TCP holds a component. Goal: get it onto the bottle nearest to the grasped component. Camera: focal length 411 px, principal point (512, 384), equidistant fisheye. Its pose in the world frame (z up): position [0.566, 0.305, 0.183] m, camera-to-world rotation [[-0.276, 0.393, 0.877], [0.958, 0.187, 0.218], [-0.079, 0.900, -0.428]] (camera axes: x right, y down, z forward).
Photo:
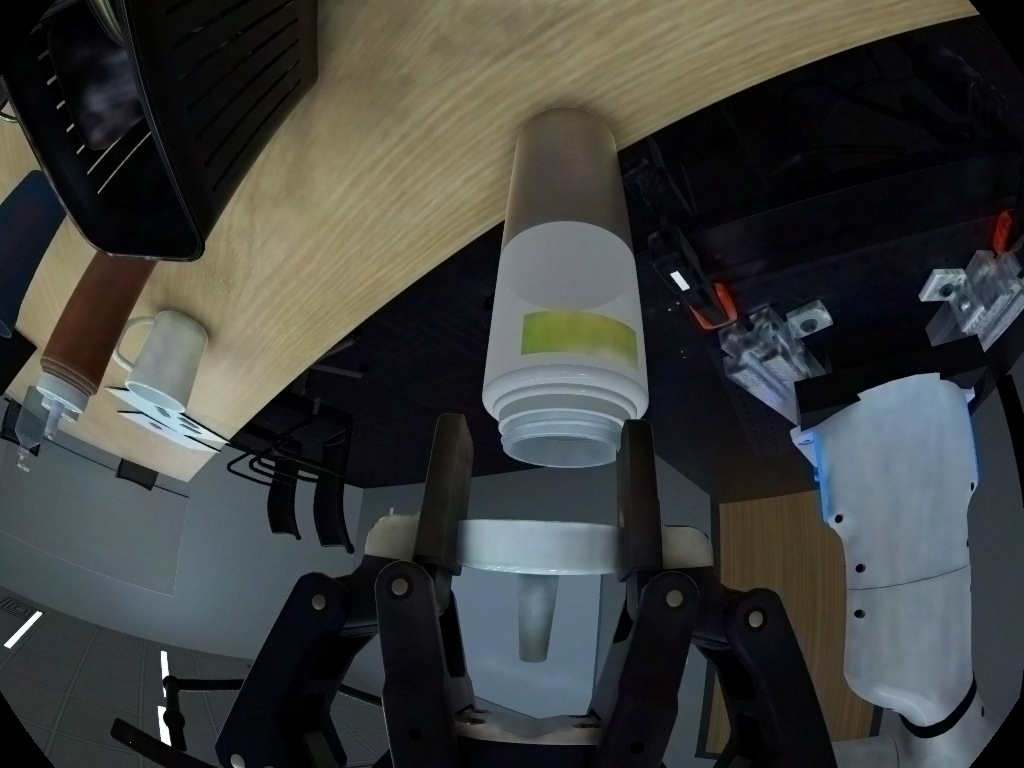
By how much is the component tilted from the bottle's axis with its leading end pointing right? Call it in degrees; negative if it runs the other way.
-1

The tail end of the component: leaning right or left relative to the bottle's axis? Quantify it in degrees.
Right, 1°

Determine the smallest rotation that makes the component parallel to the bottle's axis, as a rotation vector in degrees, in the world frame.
[1, -2, 0]

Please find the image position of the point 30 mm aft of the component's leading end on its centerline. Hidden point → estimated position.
(533, 646)

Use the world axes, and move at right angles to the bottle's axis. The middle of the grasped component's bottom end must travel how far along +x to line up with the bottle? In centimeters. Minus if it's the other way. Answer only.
0.7

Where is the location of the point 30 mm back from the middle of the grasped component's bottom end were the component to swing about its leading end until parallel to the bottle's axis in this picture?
(531, 647)

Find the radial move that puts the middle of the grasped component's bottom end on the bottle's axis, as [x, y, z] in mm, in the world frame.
[7.2, 7.9, 0.0]

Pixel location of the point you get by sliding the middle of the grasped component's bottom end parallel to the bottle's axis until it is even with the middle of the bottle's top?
(545, 442)

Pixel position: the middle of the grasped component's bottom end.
(540, 526)

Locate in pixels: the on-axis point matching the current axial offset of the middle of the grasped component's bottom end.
(559, 531)

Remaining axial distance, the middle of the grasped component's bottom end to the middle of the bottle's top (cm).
2.2 cm

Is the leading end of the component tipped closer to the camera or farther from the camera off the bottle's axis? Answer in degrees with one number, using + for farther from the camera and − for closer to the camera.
-2

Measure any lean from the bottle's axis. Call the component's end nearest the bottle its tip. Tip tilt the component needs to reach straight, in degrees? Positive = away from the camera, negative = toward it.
+2°

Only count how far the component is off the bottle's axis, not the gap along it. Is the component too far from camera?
No

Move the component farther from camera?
Yes

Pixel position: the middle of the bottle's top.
(563, 453)

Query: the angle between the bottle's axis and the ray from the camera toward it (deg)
74°

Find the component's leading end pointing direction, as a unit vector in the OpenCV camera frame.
[0.06, -0.92, 0.40]

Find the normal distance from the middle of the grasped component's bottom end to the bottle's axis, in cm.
1.1 cm
